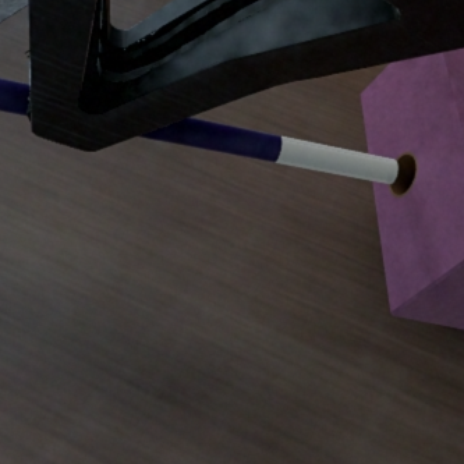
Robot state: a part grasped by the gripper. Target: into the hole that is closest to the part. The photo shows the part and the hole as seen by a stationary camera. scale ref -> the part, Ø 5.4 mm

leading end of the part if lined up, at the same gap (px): (392, 171)
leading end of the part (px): (391, 171)
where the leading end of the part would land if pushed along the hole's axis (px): (402, 175)
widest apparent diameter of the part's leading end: 25 px
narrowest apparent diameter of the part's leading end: 12 px
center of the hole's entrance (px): (402, 174)

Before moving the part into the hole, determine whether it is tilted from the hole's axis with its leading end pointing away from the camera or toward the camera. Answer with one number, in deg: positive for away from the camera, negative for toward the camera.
-6

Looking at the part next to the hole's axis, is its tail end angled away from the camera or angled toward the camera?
away
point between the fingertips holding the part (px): (71, 109)
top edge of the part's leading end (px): (394, 159)
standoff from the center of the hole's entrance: 3 mm
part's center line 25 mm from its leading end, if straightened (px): (290, 138)
